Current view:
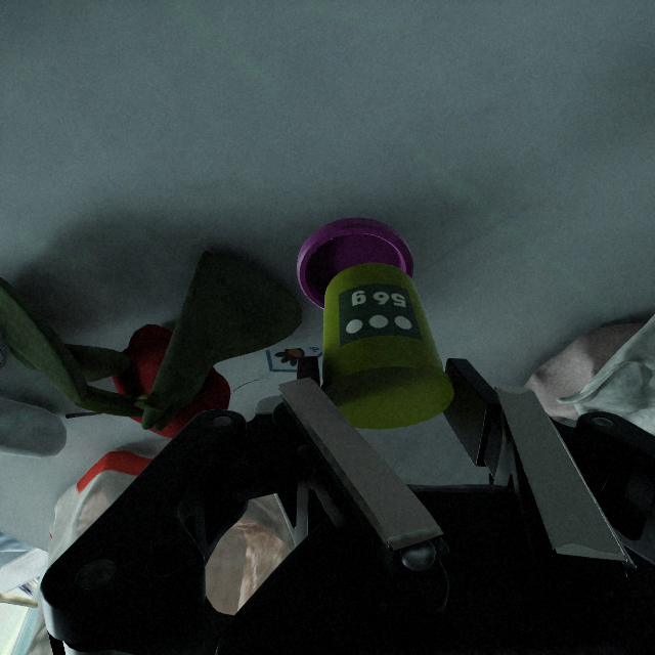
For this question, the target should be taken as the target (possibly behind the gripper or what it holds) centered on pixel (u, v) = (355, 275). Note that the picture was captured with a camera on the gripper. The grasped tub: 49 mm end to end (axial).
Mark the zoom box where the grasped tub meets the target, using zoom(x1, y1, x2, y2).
zoom(250, 180, 500, 430)
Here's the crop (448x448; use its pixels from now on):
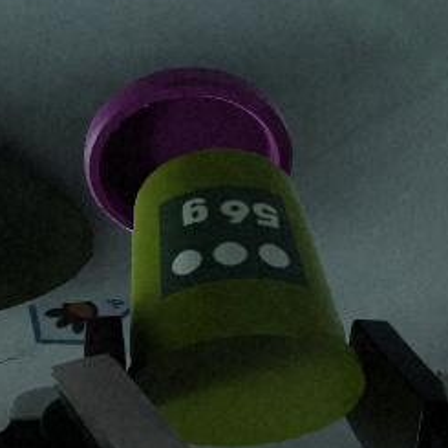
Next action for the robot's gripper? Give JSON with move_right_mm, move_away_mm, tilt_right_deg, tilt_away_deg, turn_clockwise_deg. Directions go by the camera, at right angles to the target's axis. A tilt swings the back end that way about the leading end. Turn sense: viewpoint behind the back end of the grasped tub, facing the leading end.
{"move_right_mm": -5.3, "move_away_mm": 0.1, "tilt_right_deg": 0, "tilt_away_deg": -8, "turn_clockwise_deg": 0}
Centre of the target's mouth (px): (188, 171)
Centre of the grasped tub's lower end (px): (214, 202)
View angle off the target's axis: 40 degrees
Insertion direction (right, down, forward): [-0.01, -0.72, 0.69]
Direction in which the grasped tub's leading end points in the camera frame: [-0.02, -0.81, 0.59]
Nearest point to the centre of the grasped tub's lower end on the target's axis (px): (191, 205)
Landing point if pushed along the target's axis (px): (211, 168)
